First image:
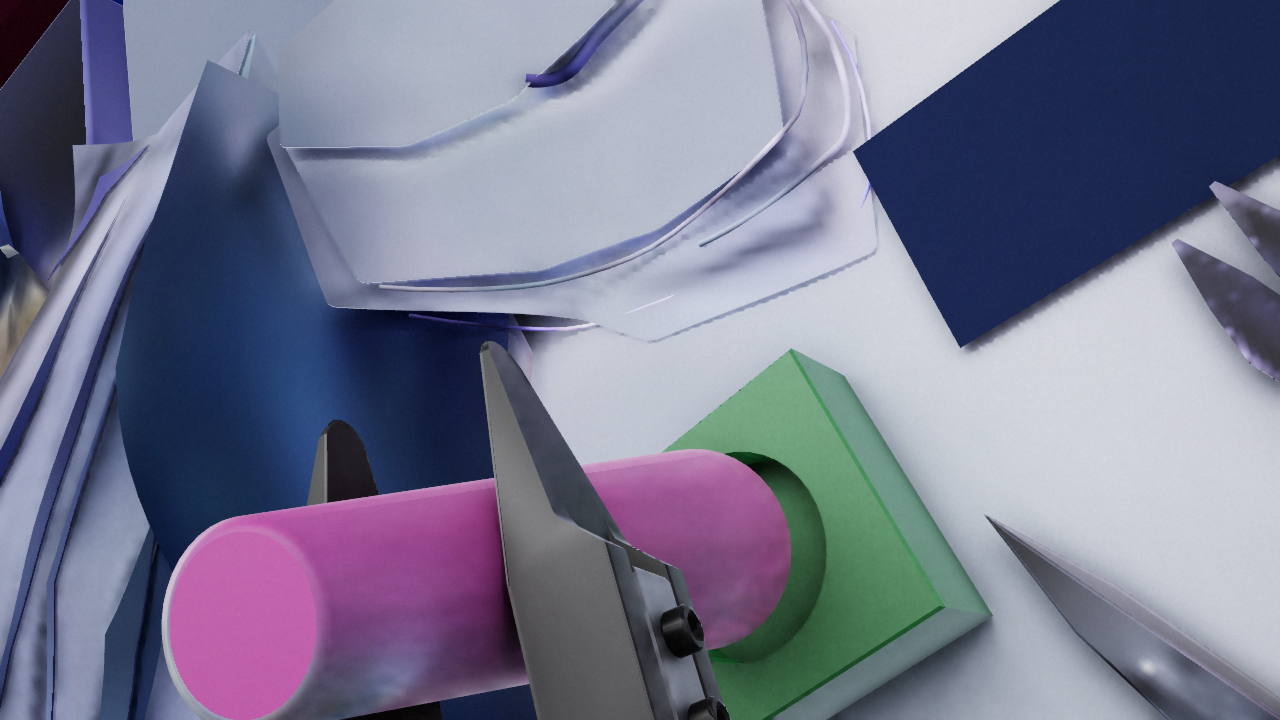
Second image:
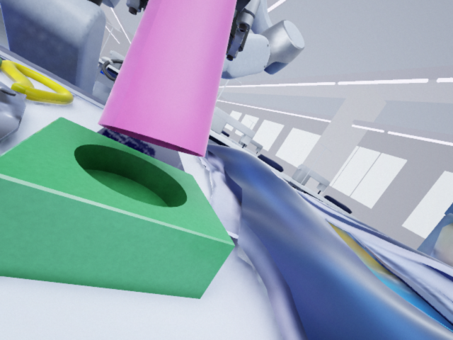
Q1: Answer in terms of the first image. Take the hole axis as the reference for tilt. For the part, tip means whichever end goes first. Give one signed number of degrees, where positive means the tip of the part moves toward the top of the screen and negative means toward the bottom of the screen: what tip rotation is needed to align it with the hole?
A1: -6
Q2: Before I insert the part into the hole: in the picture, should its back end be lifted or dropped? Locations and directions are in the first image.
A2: Lifted
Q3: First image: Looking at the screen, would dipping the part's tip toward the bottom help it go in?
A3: Yes
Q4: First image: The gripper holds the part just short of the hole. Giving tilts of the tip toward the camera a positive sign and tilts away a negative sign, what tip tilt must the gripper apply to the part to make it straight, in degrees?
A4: +18°
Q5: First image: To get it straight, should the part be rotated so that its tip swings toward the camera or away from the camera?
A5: Toward the camera
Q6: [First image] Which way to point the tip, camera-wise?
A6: Toward the camera.
